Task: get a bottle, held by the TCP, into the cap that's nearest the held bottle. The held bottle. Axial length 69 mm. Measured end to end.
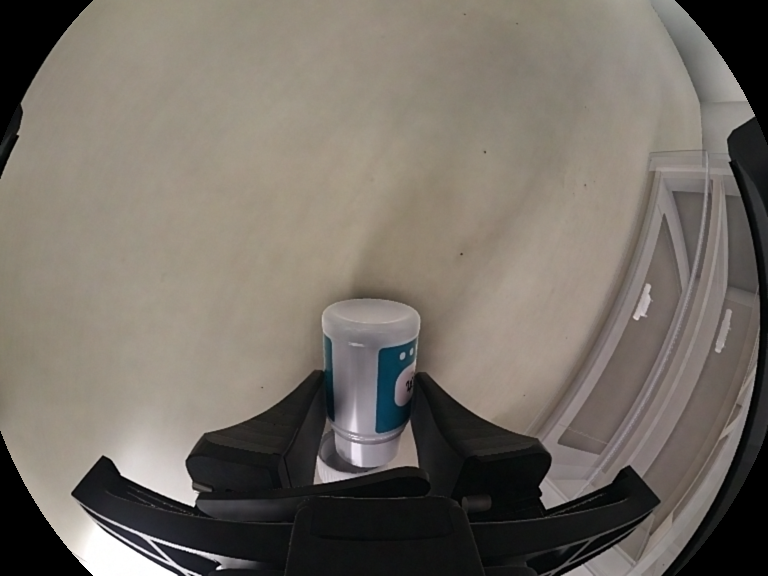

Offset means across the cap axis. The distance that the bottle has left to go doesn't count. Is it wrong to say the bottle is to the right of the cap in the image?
No
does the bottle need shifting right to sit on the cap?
no
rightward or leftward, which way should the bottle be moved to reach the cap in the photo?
leftward
